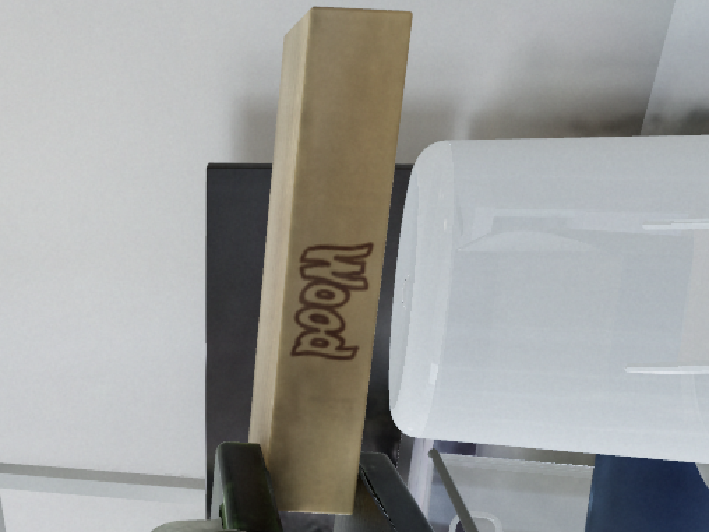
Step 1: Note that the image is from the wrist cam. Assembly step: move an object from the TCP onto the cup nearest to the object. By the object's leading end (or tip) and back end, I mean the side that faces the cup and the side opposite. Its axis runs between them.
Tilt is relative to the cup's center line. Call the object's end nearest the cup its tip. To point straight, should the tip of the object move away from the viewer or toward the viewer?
toward
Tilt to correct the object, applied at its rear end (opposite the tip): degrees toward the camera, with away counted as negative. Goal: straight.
-11°
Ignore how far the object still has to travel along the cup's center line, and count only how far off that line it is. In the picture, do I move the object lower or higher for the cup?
Move it lower in the picture.
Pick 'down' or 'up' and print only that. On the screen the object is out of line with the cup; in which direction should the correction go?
down
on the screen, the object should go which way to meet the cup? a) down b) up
a
